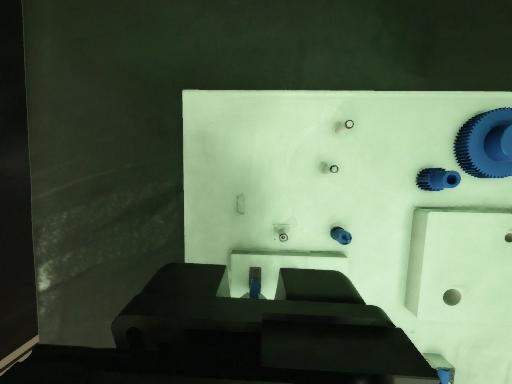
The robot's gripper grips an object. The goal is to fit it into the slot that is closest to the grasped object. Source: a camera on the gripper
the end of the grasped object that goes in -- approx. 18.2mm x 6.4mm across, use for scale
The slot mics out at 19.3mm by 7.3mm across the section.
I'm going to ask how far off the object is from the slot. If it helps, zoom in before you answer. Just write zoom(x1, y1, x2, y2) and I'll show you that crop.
zoom(220, 240, 320, 340)
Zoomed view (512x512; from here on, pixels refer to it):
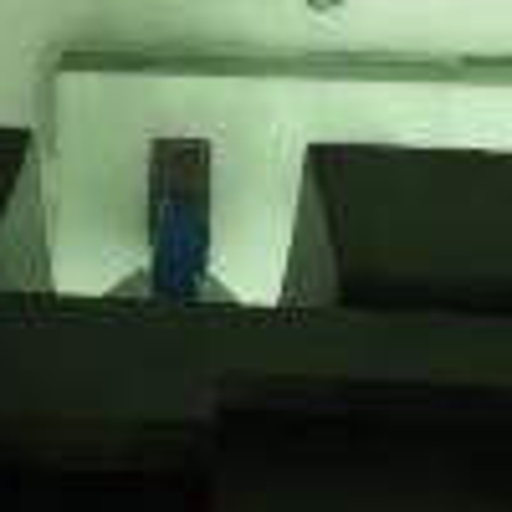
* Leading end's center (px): (175, 235)
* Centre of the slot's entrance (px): (179, 195)
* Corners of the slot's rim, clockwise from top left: (162, 147), (199, 149), (197, 243), (160, 242)
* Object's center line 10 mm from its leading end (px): (174, 274)
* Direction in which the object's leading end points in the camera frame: [0.02, -0.09, 1.00]
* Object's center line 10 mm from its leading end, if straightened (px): (173, 273)
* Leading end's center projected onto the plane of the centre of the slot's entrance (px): (176, 222)
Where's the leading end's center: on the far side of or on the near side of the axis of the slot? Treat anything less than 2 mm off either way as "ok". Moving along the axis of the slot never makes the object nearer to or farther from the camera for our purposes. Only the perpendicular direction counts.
Far side
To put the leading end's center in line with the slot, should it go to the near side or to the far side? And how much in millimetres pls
5.5 mm to the near side
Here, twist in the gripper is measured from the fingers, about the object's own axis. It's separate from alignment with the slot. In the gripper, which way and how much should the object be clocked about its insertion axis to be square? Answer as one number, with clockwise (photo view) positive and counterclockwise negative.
-8°
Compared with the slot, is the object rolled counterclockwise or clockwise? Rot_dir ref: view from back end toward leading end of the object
Clockwise
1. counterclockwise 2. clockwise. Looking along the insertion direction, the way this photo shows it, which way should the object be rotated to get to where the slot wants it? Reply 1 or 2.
1
